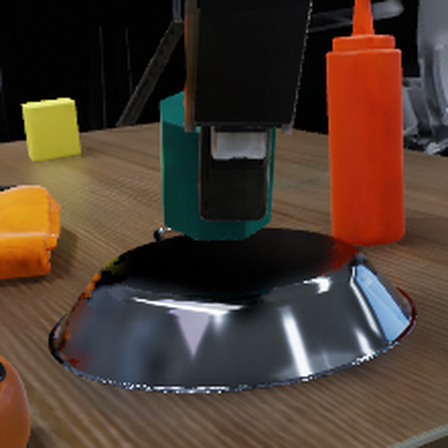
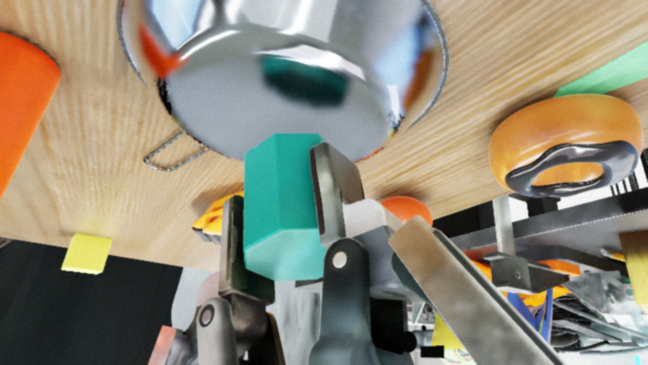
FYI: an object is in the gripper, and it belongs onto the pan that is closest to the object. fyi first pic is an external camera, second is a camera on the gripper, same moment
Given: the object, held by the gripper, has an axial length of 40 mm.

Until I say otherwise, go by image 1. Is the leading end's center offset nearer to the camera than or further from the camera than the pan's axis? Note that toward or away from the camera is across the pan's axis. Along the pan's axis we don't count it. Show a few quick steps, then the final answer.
Image 1: leading end at [215, 213], pan at [232, 256]
Image 2: leading end at [293, 166], pan at [280, 124]
Let g be the gap along the axis, d the offset away from image 1's camera, and s the offset to the right in image 1
s ≈ -4.9 mm
In image 1 it looks 15.6 mm out along the axis: 0.96 g + 0.28 d = 15.6
In image 2 it looks 7.3 mm across the axis (right is positive): -0.74 d - 0.68 s = 7.3
Solving: g = 17.8 mm, d = -5.4 mm
So: Nearer

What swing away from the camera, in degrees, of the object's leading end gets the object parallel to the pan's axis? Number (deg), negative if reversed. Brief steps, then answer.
If it were straight, the object would be seen about 77° from end-on
It's seen about 61° from end-on
Its tail end leans 77 - 61 = 16° nearer to the camera, so its leading end points further from the camera
So: -16

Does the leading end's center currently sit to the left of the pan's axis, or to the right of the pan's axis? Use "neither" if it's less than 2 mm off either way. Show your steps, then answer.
Leading end at [215, 213], pan at [232, 256]
Gap along the axis ≈ 17.8 mm
Pushed straight on, it lands at [219, 262]
Its miss has a component of 13.4 px to the left
Scale that way ≈ 2.75 px/mm
Offset = 13.4 / 2.75 = 4.9 mm
So: Left
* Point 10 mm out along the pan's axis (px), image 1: [230, 230]
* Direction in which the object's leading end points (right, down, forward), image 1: [-0.07, 0.84, 0.54]
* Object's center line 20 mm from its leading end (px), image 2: [297, 208]
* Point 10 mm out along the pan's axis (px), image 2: [277, 146]
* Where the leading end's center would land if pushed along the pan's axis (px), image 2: [297, 127]

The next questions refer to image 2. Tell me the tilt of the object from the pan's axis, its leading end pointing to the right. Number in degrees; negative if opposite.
-9

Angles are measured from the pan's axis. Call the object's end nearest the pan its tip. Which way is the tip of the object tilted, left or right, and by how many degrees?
Left, 9 degrees
